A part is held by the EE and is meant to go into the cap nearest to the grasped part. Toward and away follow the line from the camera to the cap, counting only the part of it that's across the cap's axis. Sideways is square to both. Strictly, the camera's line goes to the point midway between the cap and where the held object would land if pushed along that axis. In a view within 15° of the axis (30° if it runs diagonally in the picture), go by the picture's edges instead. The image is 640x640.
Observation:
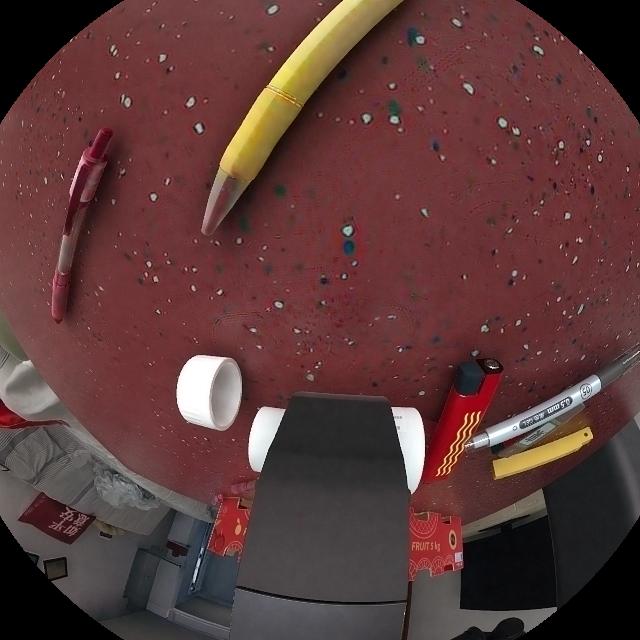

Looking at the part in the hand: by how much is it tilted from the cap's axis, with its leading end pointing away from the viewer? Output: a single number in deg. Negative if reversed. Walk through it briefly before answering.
If it were straight, the part would be seen about 73° from end-on
It's seen about 72° from end-on
Its rear end leans 73 - 72 = 1° toward the viewer, so its leading end points away from the viewer
Answer: 1
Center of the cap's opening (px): [227, 394]
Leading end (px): [261, 439]
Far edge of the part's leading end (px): [271, 438]
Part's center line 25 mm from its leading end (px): [326, 447]
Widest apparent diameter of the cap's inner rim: 64 px
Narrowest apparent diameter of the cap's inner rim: 28 px
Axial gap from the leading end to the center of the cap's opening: 16.5 mm
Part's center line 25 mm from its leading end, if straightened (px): [326, 447]
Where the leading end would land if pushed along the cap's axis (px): [223, 431]
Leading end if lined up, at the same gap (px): [265, 400]
